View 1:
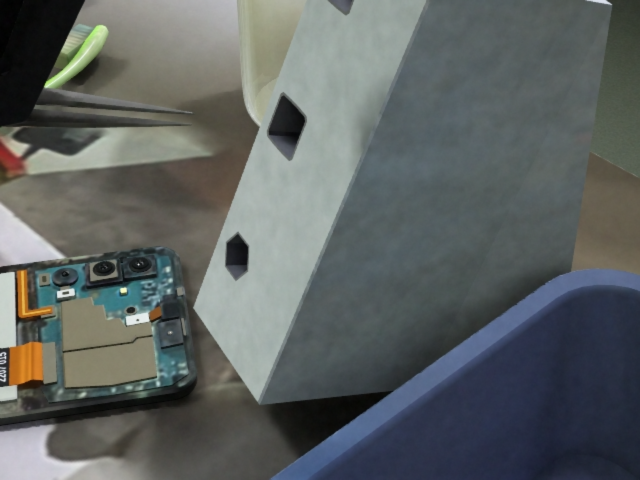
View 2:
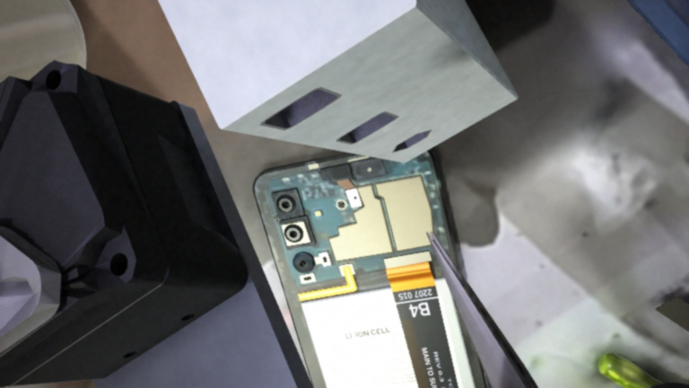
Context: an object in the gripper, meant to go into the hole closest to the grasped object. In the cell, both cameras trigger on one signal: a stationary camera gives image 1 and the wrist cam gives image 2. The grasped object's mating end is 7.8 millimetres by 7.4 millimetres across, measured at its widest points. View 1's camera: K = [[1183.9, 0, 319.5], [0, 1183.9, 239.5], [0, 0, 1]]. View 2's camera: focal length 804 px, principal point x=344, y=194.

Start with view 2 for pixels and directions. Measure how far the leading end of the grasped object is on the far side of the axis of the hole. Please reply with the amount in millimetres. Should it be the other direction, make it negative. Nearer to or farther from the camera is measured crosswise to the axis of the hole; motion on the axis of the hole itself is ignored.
-2

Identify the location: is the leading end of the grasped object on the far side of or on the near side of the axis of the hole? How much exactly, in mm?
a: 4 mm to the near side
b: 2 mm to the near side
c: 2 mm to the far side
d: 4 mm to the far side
b

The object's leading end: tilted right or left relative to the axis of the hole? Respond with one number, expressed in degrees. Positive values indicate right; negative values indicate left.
-1

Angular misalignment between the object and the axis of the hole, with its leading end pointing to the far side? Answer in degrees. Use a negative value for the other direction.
2

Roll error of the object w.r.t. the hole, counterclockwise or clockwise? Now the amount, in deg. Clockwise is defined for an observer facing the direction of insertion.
5° counterclockwise
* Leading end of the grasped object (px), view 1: x=192, y=119
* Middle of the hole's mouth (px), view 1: x=286, y=126
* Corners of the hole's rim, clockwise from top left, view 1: x=282, y=93, x=306, y=118, x=290, y=160, x=267, y=134
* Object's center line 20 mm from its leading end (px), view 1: x=123, y=113
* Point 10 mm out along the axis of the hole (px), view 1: x=255, y=124
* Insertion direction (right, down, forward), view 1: [0.80, -0.01, 0.60]
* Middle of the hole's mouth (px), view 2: x=367, y=128
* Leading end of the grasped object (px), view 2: x=428, y=231
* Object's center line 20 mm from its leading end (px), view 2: x=468, y=304
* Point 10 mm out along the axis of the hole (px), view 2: x=385, y=162
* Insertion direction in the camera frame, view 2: [-0.44, -0.88, 0.17]
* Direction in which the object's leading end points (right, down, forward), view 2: [-0.46, -0.86, 0.21]
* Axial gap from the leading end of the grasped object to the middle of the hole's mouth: 31 mm
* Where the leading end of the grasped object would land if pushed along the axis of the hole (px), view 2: x=372, y=123
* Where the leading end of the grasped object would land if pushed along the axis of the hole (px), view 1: x=291, y=125
